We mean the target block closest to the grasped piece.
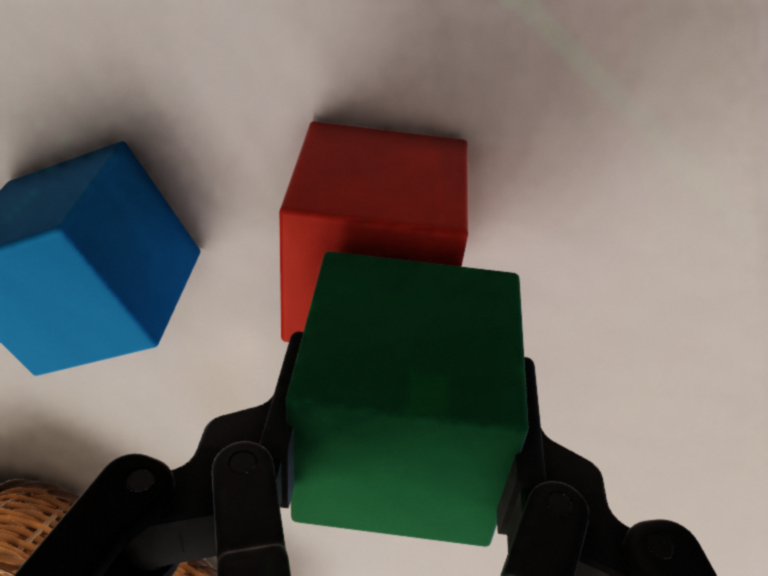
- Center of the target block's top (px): (366, 293)
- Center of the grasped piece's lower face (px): (413, 326)
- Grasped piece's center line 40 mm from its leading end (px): (400, 446)
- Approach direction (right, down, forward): [0.09, -0.65, 0.75]
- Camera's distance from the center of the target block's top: 19.8 cm
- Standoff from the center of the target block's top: 6.3 mm
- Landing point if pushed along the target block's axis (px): (414, 311)
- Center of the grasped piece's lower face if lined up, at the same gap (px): (364, 308)
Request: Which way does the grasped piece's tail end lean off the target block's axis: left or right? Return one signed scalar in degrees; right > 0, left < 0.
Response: -0.8
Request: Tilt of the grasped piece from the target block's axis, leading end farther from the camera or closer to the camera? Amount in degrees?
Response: Closer, 0.8°
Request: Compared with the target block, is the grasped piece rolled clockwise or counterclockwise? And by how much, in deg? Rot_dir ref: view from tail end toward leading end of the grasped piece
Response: Counterclockwise, 1.3°
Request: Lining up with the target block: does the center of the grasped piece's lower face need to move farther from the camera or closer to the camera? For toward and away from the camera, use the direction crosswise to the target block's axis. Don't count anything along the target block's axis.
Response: Closer
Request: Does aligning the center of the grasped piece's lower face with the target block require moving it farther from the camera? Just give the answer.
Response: No
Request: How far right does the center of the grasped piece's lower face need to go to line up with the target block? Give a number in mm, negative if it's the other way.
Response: -14.1
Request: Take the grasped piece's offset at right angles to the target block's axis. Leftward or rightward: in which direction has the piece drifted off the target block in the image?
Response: Rightward
